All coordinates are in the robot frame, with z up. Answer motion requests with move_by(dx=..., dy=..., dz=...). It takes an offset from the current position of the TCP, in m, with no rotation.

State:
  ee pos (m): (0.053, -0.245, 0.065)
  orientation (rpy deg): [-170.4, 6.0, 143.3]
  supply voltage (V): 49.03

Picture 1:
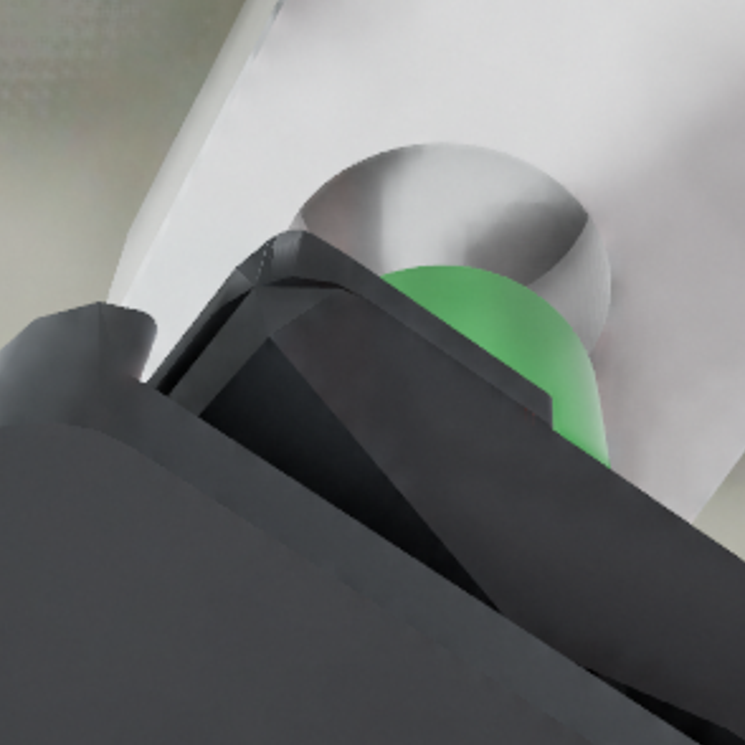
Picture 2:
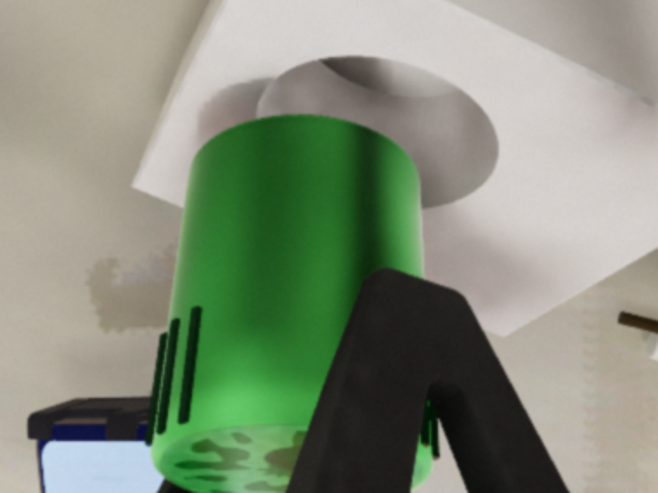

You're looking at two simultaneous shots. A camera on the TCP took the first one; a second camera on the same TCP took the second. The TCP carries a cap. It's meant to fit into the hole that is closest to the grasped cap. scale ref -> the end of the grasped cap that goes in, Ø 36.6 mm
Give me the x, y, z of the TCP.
(0.053, -0.245, 0.065)
